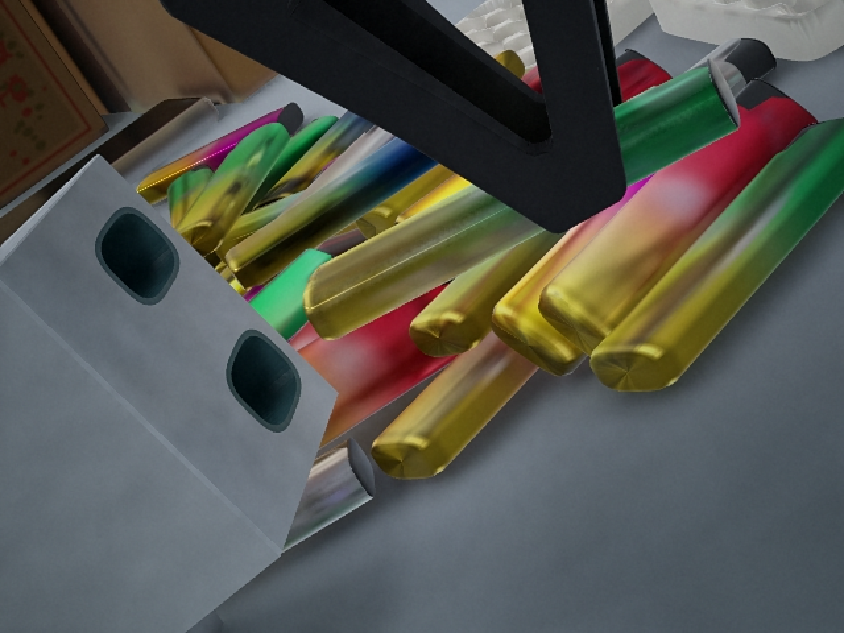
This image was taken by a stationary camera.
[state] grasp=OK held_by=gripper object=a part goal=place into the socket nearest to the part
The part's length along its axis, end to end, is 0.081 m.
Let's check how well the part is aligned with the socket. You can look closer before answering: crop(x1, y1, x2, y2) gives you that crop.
crop(160, 60, 640, 540)
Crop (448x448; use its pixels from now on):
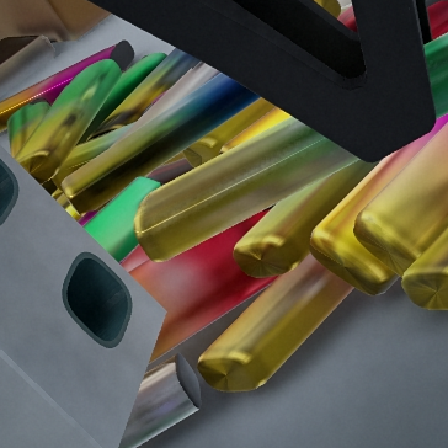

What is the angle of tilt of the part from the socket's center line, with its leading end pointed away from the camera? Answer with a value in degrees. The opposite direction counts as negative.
-3

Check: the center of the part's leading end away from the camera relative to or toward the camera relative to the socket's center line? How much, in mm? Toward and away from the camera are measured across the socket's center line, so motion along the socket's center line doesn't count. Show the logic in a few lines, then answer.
Leading end at (147, 231), socket at (98, 298)
Gap along the axis ≈ 14.7 mm
Pushed straight in, it lands at (94, 277)
Its miss has a component of 11.0 px away from the camera
Scale that way ≈ 2.17 px/mm
Offset = 11.0 / 2.17 = 5.1 mm
So: 5.1 mm away
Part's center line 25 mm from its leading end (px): (260, 171)
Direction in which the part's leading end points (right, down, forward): [-0.85, 0.44, 0.27]
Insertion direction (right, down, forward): [-0.72, 0.60, 0.34]
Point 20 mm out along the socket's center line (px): (172, 235)
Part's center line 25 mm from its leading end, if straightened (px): (242, 150)
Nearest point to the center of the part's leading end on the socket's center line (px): (152, 252)
